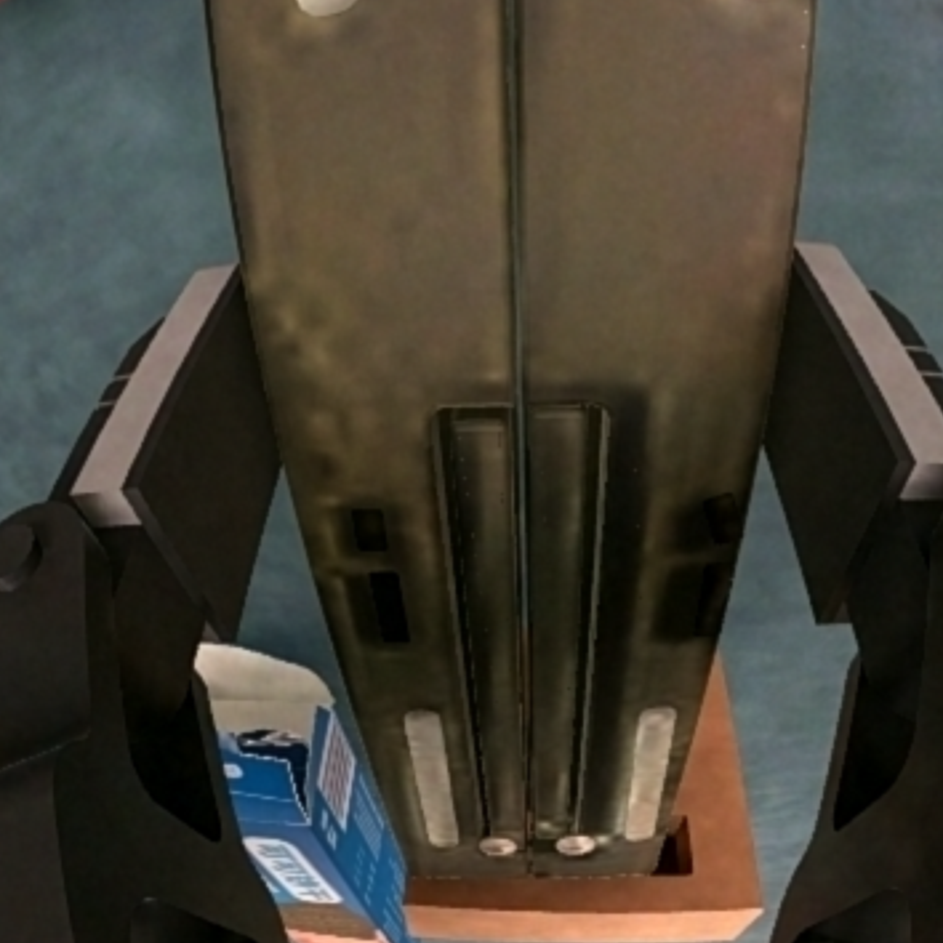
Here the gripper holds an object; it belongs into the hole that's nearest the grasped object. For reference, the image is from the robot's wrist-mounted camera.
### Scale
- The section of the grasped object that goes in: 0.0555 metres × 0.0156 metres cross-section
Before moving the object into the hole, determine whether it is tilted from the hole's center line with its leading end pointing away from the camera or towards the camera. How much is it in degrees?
2.2 degrees towards
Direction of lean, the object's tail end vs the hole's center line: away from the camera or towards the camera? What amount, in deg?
2.2 degrees away
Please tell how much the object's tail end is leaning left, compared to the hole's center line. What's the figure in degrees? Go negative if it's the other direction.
5.5
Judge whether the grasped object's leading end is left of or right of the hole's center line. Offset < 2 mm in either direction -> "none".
left
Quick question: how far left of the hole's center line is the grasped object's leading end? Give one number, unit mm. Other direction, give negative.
9.8
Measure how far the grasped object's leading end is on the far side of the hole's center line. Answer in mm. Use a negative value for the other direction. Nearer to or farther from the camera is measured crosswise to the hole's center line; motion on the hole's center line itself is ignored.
-5.8
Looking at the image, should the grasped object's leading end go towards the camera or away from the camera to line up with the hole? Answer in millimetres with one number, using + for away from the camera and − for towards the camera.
5.8
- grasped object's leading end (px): (530, 849)
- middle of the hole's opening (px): (575, 843)
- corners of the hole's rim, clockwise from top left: (457, 807), (687, 814), (694, 875), (453, 870)
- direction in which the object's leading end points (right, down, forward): [0.02, 0.75, 0.66]
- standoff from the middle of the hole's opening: 3.5 mm
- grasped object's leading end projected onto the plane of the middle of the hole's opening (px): (529, 855)
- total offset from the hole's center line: 11.4 mm
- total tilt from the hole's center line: 5.9 degrees
